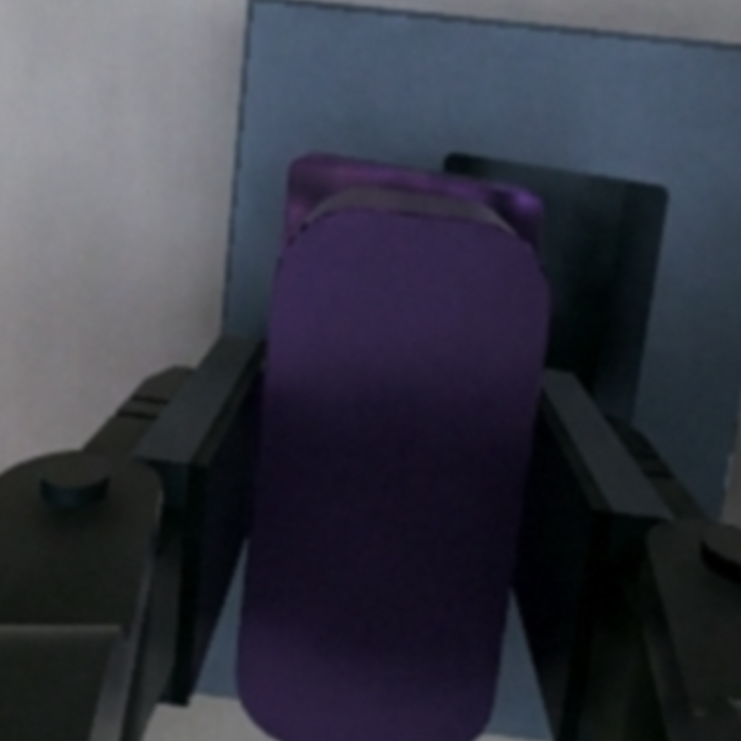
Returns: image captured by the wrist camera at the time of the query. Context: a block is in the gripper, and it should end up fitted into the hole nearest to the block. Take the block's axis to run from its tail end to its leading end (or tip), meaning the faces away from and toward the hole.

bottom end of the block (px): (388,380)
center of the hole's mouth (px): (526,383)
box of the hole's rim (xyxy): [394, 152, 672, 600]
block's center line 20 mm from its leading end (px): (387,438)
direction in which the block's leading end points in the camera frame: [0.04, -0.12, 0.99]
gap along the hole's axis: 1.4 mm
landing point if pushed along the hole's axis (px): (388,377)
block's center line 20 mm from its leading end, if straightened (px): (385,440)
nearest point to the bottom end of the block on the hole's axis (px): (528,387)
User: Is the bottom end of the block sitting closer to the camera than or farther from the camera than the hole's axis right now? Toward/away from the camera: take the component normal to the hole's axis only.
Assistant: closer
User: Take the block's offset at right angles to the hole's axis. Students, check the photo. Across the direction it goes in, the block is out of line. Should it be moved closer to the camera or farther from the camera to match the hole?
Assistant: Farther
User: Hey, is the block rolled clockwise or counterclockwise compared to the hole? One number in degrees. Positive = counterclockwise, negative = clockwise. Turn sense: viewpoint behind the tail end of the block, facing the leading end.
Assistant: 0
